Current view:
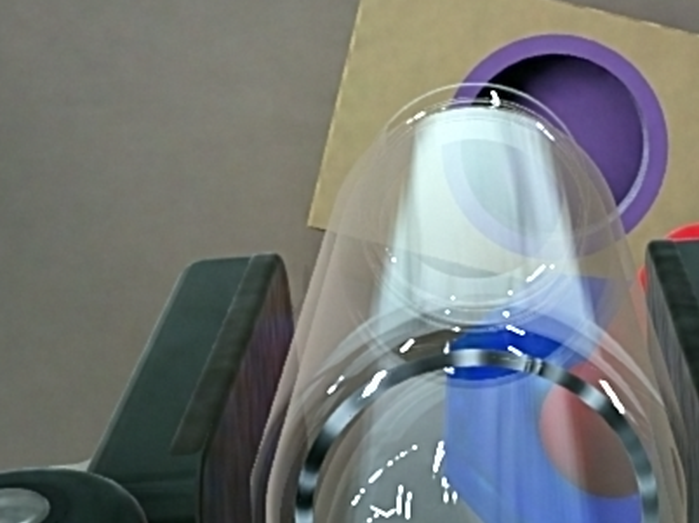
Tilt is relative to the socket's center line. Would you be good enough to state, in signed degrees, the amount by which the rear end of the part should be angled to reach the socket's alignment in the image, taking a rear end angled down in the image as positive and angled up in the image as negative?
-12.1°
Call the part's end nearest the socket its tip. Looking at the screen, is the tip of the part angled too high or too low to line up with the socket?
Too high
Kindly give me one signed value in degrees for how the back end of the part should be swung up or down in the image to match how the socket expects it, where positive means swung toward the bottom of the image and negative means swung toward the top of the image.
-12.1°
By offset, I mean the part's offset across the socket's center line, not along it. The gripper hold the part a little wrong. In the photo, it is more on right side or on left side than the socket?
Left side
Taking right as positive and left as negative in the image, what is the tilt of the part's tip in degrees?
-3.3°
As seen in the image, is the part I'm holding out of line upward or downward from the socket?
downward
